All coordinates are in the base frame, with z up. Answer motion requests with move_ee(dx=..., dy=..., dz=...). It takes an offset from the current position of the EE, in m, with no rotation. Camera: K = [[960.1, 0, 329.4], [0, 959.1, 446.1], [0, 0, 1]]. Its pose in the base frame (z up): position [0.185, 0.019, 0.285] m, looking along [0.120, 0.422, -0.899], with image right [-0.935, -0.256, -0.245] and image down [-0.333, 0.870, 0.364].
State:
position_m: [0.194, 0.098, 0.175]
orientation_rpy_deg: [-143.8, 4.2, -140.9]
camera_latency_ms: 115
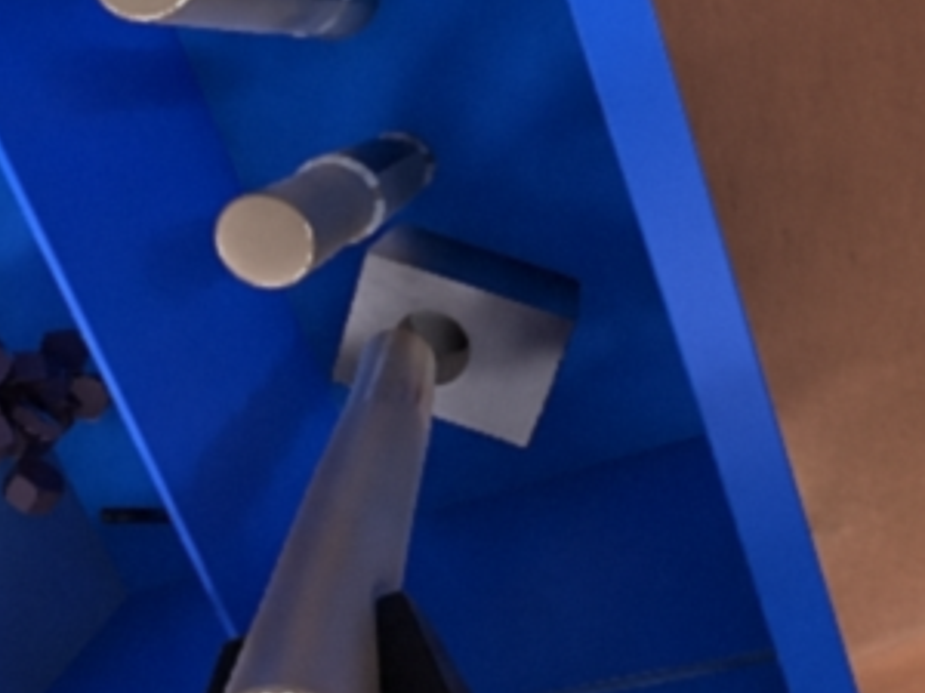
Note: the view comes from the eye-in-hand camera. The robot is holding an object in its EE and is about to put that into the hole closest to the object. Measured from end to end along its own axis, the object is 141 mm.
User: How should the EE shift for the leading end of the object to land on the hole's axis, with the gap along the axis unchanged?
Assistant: move_ee(dx=-0.006, dy=-0.003, dz=0.000)

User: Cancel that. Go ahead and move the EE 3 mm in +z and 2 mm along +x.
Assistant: move_ee(dx=0.002, dy=0.000, dz=0.003)
